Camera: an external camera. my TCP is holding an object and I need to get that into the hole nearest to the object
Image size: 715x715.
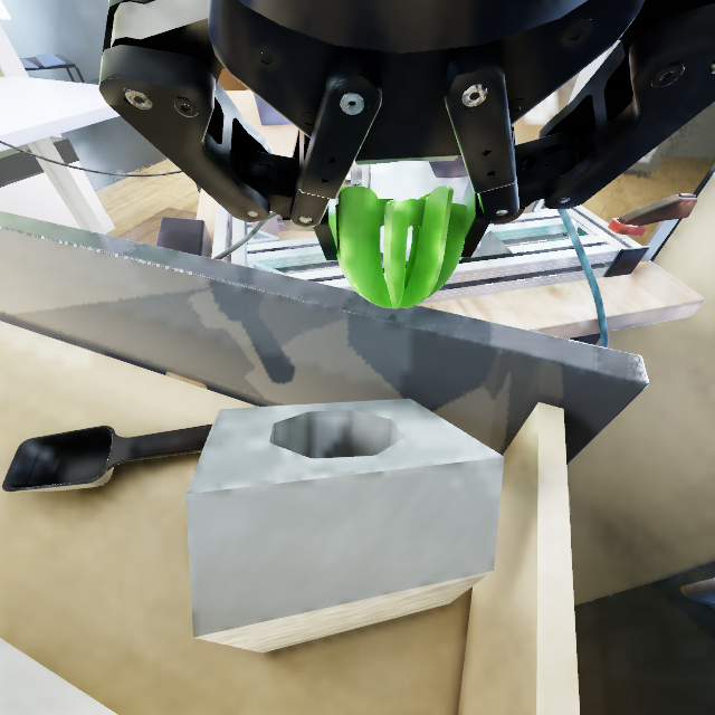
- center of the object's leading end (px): (393, 307)
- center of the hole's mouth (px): (336, 429)
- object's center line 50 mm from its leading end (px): (399, 194)
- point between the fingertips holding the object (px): (396, 244)
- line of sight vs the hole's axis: 69.6 degrees
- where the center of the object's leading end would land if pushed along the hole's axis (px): (389, 414)
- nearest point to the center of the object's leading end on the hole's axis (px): (338, 305)
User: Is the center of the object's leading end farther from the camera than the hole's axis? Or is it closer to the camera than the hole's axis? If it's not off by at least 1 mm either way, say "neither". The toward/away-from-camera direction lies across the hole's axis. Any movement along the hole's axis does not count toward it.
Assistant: farther
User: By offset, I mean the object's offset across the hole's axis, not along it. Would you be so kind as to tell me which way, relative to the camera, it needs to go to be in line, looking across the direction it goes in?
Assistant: Toward the camera
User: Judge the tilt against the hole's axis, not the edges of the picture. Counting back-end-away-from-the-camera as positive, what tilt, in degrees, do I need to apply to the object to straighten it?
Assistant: 13.8 degrees
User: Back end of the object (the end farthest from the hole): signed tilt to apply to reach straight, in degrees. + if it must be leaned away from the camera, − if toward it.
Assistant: 13.8°
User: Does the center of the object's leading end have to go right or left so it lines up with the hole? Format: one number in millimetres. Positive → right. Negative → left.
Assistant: -25
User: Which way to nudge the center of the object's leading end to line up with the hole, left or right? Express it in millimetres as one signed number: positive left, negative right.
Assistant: +25
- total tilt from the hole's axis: 13.8 degrees
